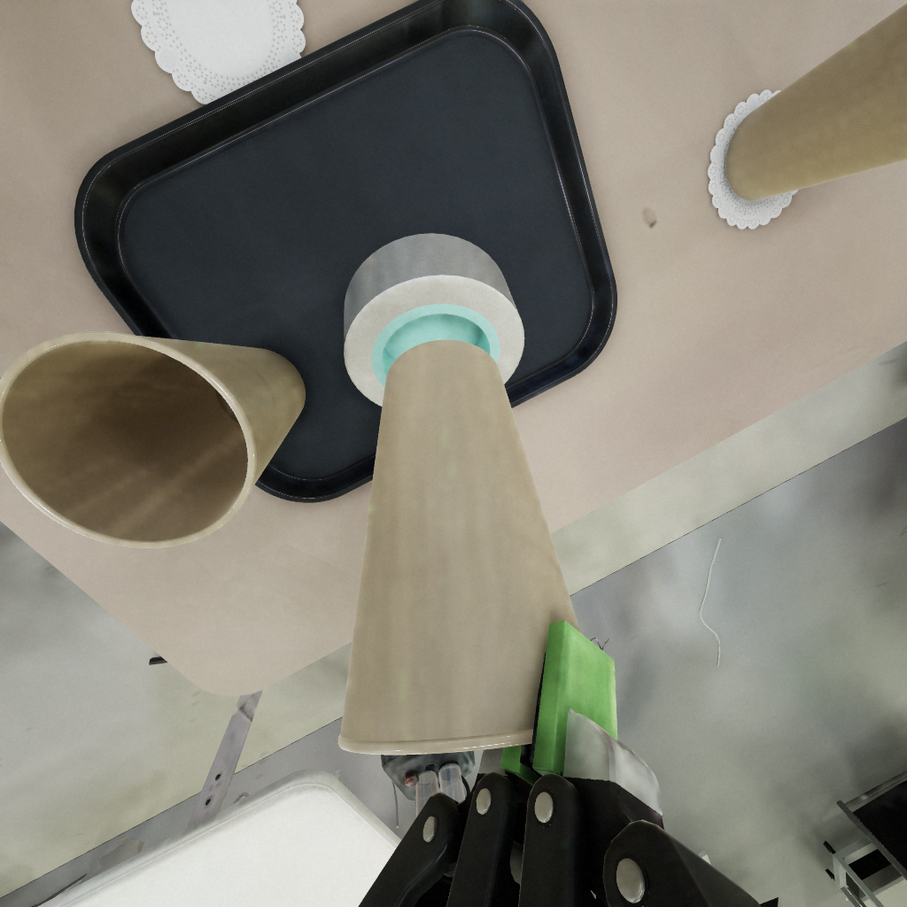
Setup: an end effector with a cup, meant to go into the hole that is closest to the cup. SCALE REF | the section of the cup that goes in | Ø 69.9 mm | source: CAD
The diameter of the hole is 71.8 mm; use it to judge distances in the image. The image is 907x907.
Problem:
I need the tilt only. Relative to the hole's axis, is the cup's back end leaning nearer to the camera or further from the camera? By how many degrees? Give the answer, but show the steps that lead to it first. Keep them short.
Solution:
If it were straight, the cup would be seen about 47° from end-on
It's seen about 46° from end-on
Its back end leans 47 - 46 = 1° nearer to the camera, so its leading end points further from the camera
=> Nearer, 1°
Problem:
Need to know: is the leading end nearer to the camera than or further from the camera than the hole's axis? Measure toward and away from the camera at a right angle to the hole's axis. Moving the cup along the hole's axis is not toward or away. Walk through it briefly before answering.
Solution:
Leading end at (443, 382), hole at (437, 360)
Gap along the axis ≈ 32.7 mm
Pushed straight in, it lands at (436, 344)
Its miss has a component of 16.1 px nearer to the camera
Scale that way ≈ 1.18 px/mm
Offset = 16.1 / 1.18 = 13.6 mm
=> Nearer
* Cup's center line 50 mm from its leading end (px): (449, 455)
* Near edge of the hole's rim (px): (428, 315)
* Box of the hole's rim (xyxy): [382, 314, 490, 397]
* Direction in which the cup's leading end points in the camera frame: [-0.07, -0.84, 0.54]
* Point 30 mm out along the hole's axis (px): (443, 394)
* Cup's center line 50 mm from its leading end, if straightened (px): (457, 454)
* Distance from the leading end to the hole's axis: 13.7 mm
